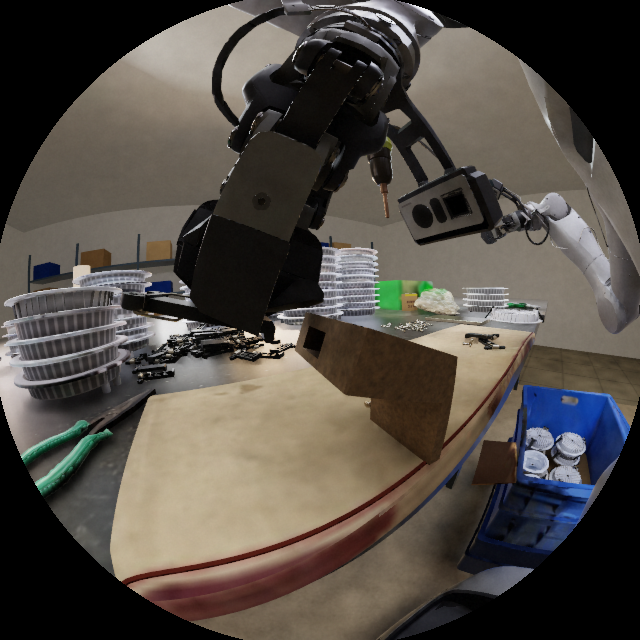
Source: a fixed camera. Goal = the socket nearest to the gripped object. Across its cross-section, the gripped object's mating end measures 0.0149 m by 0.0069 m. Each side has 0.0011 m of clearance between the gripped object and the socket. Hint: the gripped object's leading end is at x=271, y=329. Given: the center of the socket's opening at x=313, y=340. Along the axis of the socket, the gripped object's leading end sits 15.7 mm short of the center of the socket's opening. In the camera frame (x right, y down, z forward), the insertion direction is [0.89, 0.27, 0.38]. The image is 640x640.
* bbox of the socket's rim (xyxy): [302, 325, 325, 359]
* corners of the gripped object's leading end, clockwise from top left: x=270, y=316, x=277, y=322, x=273, y=344, x=267, y=334
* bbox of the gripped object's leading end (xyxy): [267, 316, 277, 344]
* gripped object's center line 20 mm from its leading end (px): x=213, y=318
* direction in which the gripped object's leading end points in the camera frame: [0.91, 0.18, 0.37]
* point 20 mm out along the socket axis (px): x=259, y=326
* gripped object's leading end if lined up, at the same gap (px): x=271, y=329
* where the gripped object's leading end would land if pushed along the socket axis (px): x=313, y=340
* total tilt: 5 degrees
